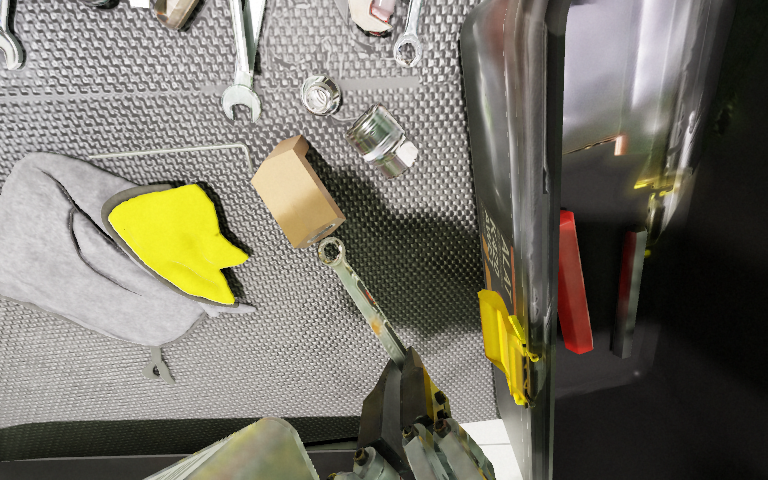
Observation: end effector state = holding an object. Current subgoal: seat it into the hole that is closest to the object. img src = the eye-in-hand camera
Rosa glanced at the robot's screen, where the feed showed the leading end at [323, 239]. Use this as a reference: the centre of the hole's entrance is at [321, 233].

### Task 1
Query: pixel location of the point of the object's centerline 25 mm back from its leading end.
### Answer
[347, 277]
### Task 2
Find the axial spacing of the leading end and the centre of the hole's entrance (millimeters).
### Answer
3.4
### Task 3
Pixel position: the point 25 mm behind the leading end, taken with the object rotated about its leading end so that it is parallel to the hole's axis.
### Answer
[348, 276]
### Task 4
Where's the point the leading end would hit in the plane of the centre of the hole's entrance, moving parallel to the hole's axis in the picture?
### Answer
[320, 234]
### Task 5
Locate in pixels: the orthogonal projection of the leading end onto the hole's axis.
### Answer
[324, 238]
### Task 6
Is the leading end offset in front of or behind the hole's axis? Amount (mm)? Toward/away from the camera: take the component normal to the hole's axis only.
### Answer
Hard to tell from this view: probably between 8.0 mm in front and 4.0 mm behind. I'd look again from closer, or from another side.
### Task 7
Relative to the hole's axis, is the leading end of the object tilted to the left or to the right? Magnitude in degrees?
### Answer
1 degree right
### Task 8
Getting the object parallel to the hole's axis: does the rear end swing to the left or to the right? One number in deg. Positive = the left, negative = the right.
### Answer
-1
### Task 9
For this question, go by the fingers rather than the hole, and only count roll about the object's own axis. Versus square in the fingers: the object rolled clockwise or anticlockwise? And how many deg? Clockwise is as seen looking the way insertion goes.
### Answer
3 degrees anticlockwise
